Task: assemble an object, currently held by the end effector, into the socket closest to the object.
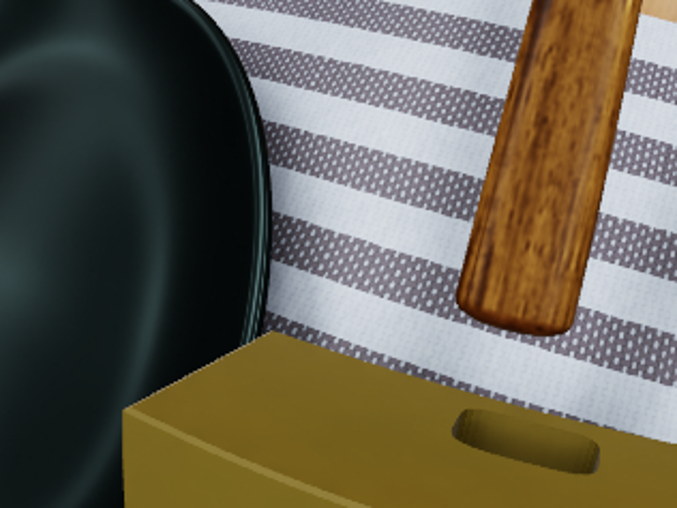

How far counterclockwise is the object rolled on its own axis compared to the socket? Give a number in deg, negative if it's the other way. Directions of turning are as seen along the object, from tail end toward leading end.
3

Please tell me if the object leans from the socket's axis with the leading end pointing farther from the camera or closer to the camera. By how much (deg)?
Closer, 7 degrees

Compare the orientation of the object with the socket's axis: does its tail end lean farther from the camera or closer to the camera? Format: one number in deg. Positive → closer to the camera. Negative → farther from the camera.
-7

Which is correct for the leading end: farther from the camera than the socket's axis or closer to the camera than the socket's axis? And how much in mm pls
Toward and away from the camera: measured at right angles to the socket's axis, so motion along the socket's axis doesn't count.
Farther, 9.0 mm

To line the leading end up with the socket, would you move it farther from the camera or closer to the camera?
Closer
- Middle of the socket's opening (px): (527, 440)
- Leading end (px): (510, 330)
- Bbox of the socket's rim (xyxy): [451, 408, 599, 474]
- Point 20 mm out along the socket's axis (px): (564, 298)
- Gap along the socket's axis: 11.5 mm
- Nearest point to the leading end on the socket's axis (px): (548, 361)
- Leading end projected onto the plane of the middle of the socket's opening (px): (492, 403)
